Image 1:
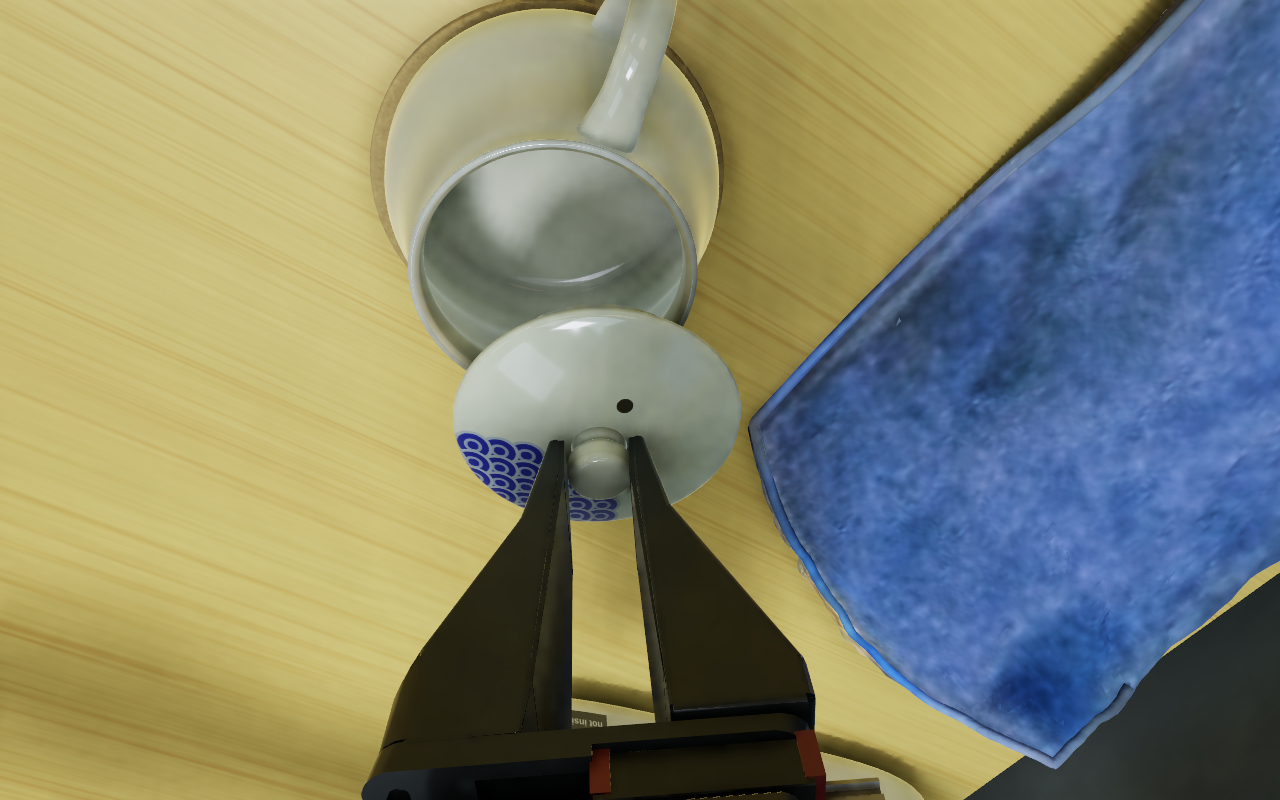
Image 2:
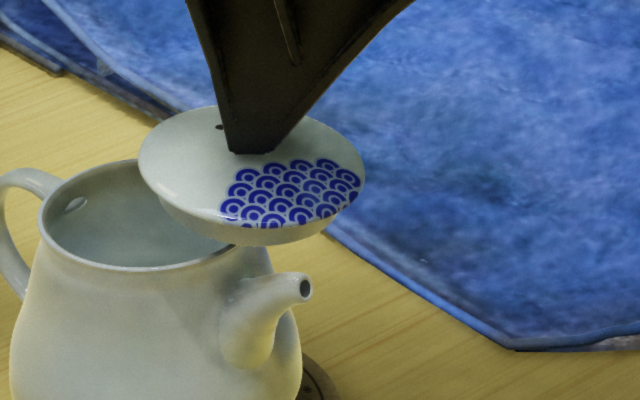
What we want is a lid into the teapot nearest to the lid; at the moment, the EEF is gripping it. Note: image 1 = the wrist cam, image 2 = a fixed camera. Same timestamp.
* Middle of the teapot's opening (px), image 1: x=554, y=280
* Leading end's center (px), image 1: x=596, y=392
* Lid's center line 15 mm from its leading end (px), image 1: x=598, y=437
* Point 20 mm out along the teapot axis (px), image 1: x=554, y=328
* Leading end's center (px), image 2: x=248, y=197
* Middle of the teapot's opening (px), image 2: x=147, y=211
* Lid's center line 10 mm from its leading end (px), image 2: x=251, y=167
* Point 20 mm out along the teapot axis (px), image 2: x=144, y=149
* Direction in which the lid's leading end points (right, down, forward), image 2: [-0.10, 0.84, 0.54]
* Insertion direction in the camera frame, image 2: [0.01, 0.86, 0.51]
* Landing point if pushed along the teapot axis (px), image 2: x=249, y=208
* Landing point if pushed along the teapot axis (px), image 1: x=596, y=383
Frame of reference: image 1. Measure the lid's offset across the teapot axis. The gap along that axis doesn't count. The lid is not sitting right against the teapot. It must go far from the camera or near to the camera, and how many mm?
Near to the camera, by 27.2 mm.
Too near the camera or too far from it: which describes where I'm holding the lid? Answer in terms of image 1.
Too far from it.
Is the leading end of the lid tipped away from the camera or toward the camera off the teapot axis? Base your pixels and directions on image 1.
Toward
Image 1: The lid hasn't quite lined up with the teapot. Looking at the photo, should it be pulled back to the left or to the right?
It should be pulled back to the left.
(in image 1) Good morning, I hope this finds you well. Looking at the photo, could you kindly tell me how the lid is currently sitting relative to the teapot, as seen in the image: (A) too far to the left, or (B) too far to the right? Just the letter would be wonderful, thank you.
B
